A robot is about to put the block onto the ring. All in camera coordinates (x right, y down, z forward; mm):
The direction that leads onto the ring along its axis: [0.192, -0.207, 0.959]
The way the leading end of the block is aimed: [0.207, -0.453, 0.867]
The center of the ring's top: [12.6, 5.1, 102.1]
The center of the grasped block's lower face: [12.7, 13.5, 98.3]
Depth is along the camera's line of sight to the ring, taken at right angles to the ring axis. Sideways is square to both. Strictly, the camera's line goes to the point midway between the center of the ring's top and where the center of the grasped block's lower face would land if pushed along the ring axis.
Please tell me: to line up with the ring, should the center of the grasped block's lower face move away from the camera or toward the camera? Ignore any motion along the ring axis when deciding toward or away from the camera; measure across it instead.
Toward
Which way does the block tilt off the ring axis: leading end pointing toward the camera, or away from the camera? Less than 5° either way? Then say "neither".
Toward
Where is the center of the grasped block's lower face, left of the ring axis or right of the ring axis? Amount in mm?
Right, 2.6 mm
